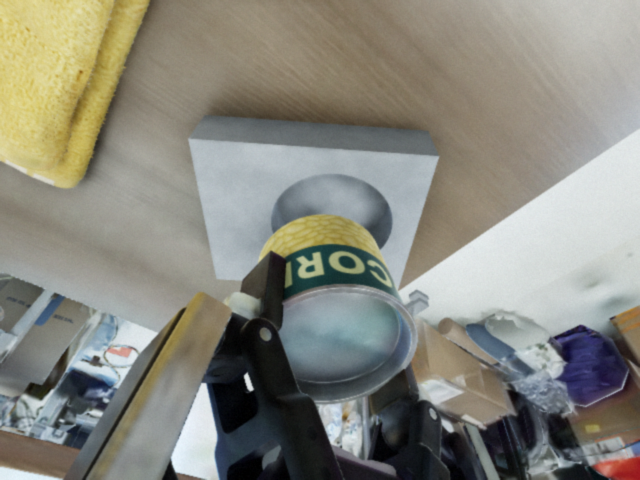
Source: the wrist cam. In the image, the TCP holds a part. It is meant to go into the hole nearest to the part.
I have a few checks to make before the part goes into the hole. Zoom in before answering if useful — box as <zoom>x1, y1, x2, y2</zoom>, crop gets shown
<zoom>90, 120, 440, 470</zoom>
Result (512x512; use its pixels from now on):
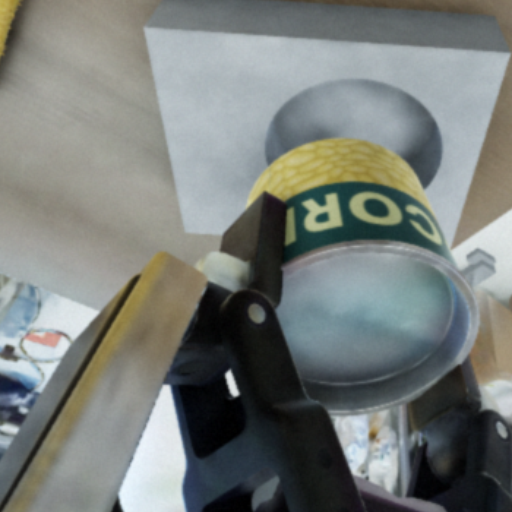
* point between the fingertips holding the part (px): (346, 255)
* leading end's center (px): (336, 216)
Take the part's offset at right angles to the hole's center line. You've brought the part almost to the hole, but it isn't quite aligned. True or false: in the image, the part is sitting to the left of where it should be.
True
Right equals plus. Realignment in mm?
5.3 mm
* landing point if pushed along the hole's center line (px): (338, 170)
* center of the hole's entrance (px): (353, 155)
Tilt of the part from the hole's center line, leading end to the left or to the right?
left
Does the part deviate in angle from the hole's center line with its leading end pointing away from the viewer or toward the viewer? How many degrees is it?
10 degrees away
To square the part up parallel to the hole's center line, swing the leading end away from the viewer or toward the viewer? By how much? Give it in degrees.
10 degrees toward
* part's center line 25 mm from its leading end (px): (344, 263)
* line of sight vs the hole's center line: 39 degrees
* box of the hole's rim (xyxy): [264, 79, 442, 216]
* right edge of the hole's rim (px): (441, 158)
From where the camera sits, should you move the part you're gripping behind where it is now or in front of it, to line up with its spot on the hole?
In front
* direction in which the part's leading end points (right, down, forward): [-0.11, -0.52, 0.85]
